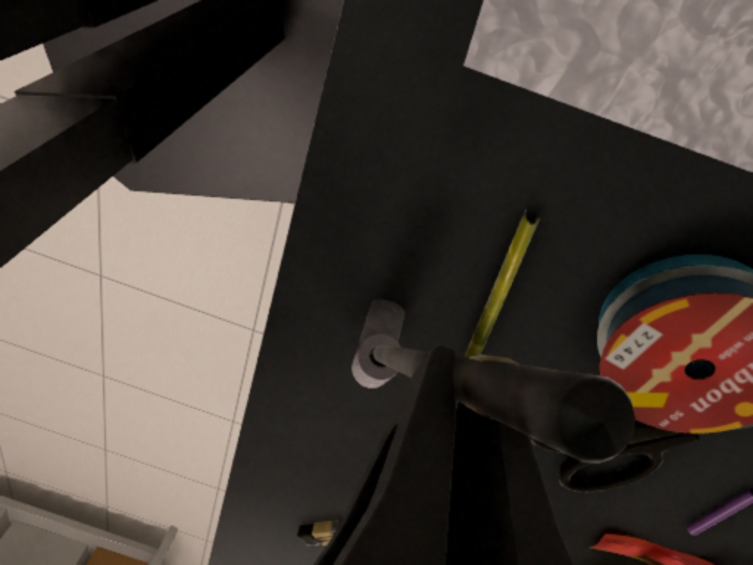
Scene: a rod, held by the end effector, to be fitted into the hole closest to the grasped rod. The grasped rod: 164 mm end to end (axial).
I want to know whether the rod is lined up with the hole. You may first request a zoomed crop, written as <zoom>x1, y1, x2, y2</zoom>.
<zoom>290, 280, 440, 430</zoom>
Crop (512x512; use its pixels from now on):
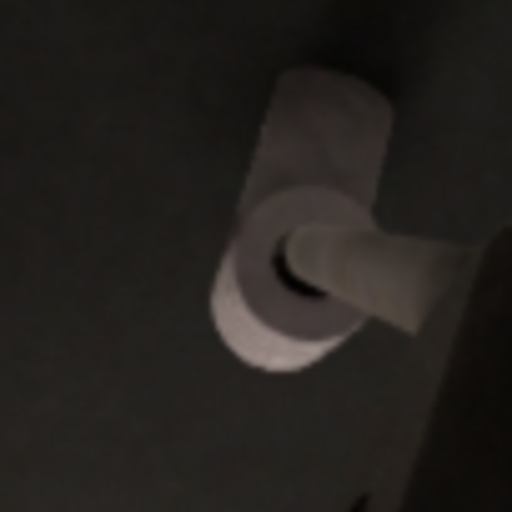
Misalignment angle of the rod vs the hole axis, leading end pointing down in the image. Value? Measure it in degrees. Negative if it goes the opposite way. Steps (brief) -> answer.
Leading end at (317, 254)
50 mm back along its center line: (388, 275)
If it were straight, that would be at (383, 171)
The difference has a component of 103.0 px down in the image
At about 11.61 px/mm, that's 103.0 / 11.61 = 8.9 mm
Its tail end leans asin(8.9 / 50) = 10° that way, so its leading end points up in the image
Final answer: -10
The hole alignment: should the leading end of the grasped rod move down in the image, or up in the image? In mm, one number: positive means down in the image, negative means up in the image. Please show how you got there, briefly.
Leading end at (317, 254), hole at (311, 262)
Gap along the axis ≈ 10.3 mm
Pushed straight in, it lands at (307, 267)
Its miss has a component of 4.2 px down in the image
Scale that way ≈ 8.61 px/mm
Offset = 4.2 / 8.61 = 0.5 mm
Final answer: -0.5
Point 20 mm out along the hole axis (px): (331, 236)
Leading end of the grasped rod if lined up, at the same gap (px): (321, 249)
